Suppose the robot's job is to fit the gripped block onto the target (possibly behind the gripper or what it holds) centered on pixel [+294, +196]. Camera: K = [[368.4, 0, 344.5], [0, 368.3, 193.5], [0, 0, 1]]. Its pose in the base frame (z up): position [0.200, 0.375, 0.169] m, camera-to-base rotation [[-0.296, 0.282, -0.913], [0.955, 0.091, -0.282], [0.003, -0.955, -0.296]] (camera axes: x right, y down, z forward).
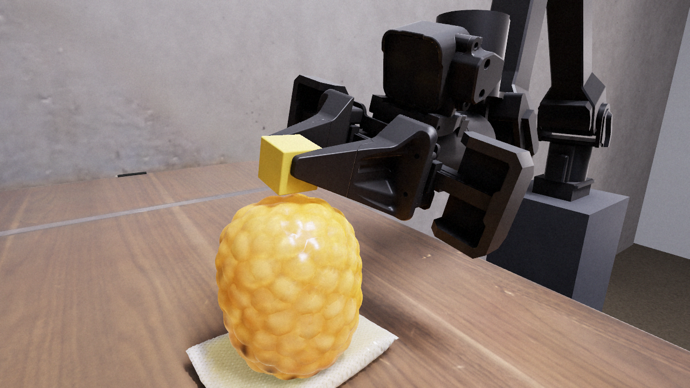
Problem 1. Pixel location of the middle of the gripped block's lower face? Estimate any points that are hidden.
[287, 183]
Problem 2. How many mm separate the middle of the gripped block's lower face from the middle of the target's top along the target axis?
6.9 mm
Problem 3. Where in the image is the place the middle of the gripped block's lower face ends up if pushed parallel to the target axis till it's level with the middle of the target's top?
[287, 195]
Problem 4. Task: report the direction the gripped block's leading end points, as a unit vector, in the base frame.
[-0.08, -0.20, -0.98]
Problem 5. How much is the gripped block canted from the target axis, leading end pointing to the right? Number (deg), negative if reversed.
-8
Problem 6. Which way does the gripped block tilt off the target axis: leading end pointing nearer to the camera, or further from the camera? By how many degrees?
further, 9 degrees
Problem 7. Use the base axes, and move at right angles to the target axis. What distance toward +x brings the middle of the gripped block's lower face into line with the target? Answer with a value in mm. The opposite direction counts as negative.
-0.5
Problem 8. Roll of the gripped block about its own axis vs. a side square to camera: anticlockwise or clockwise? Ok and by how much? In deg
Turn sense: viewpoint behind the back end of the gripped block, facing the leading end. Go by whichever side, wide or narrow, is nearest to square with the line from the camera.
anticlockwise, 33 degrees
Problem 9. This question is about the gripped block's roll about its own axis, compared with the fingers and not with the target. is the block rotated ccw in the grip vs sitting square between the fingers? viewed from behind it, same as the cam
no
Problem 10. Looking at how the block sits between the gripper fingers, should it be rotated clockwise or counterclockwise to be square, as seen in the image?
Counterclockwise
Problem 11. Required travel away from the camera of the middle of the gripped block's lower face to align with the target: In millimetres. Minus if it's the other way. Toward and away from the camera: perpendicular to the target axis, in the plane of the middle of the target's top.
-1.3
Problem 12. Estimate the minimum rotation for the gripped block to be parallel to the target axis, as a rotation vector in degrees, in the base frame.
[12, -4, 0]
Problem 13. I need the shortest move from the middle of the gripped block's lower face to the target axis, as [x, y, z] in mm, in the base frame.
[-0.5, 3.9, 0.0]
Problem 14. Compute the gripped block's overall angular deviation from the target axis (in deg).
12 degrees
